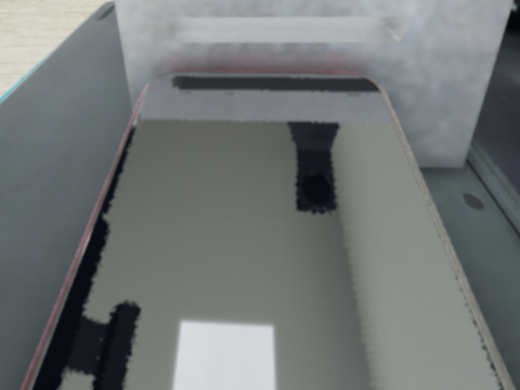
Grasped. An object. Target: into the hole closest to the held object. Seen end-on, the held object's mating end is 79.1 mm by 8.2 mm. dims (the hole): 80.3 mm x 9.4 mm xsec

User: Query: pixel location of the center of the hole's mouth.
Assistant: (282, 30)

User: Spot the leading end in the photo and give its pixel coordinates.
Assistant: (261, 76)

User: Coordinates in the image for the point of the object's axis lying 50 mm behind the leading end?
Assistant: (268, 220)

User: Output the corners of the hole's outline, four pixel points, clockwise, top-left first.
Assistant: (162, 17), (407, 16), (402, 42), (165, 42)

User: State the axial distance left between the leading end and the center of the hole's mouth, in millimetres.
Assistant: 2.4 mm

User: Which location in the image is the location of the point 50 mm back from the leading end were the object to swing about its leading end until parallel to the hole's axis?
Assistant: (267, 201)

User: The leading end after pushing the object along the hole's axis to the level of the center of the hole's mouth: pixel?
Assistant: (260, 73)

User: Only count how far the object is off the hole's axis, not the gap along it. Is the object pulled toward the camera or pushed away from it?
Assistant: pushed

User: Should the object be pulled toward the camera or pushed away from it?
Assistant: pulled

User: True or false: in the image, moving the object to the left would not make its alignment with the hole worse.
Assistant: False

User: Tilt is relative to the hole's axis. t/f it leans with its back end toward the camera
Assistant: false

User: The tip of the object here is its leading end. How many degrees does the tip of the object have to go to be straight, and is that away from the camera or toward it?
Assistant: 8°, away from the camera
